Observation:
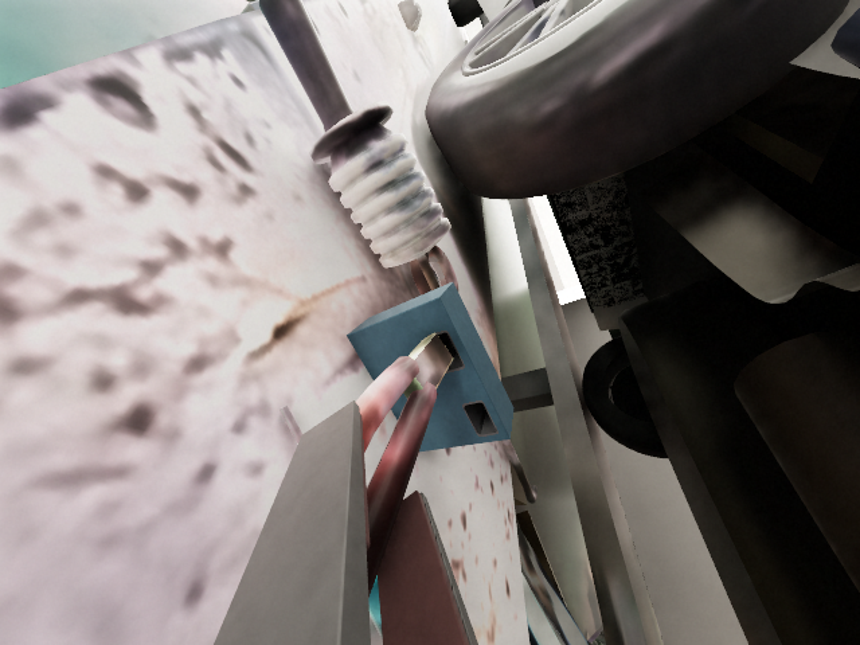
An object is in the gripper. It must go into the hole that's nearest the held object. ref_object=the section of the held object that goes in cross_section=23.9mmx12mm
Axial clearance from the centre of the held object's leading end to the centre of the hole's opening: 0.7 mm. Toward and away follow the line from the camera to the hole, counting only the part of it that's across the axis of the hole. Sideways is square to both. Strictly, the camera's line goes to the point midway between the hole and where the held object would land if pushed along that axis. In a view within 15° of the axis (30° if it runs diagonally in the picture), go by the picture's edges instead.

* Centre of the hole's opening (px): (445, 352)
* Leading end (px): (437, 347)
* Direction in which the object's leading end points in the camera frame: [0.26, -0.37, 0.89]
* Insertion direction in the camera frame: [0.31, -0.40, 0.86]
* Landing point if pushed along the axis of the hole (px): (437, 347)
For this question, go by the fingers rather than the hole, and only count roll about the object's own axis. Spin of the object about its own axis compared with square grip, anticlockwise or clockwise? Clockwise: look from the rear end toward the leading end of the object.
Anticlockwise
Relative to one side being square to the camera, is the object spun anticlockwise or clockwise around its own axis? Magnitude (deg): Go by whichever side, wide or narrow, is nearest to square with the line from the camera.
Clockwise, 28.0°
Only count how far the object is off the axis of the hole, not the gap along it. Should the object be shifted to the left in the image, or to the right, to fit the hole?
It should be shifted to the right.
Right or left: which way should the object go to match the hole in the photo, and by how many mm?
Right, 6 mm
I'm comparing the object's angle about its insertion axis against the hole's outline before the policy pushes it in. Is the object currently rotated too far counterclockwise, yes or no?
Yes.
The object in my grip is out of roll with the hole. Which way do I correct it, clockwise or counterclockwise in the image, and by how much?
Clockwise, by 10.7°.
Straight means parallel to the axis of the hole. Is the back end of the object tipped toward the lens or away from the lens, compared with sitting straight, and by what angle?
Toward the lens, 3.2°
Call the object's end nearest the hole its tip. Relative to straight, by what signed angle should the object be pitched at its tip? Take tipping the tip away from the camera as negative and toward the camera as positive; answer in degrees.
+3.2°
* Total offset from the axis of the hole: 6 mm
